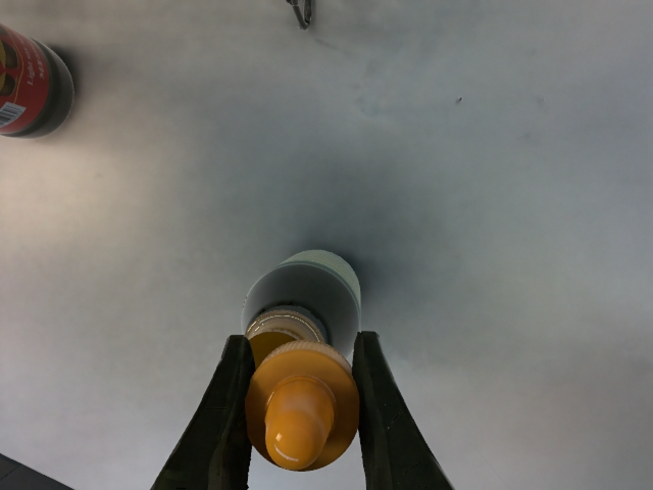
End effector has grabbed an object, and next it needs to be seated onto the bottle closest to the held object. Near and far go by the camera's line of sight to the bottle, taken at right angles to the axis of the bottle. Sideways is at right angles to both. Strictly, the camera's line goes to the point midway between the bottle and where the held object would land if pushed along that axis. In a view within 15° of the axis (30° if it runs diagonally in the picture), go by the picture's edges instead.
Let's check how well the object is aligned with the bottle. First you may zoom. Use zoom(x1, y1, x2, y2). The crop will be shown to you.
zoom(220, 240, 470, 490)
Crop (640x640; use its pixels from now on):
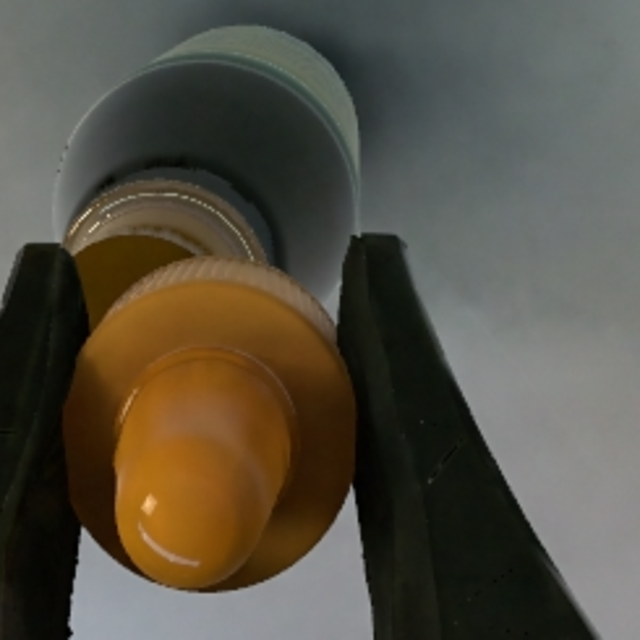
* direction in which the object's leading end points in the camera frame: [0.01, 0.10, 0.99]
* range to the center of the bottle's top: 15.5 cm
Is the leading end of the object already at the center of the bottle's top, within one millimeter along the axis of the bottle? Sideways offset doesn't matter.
no
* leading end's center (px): (217, 393)
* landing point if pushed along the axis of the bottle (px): (231, 349)
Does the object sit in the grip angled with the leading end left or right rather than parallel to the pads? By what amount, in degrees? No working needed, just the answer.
right, 1°
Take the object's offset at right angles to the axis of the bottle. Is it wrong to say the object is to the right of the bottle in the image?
No
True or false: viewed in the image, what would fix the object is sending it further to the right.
False
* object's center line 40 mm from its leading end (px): (191, 502)
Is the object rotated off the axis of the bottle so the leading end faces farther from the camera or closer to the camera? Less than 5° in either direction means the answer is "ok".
farther
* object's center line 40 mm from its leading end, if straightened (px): (158, 587)
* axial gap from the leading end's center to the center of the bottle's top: 14 mm
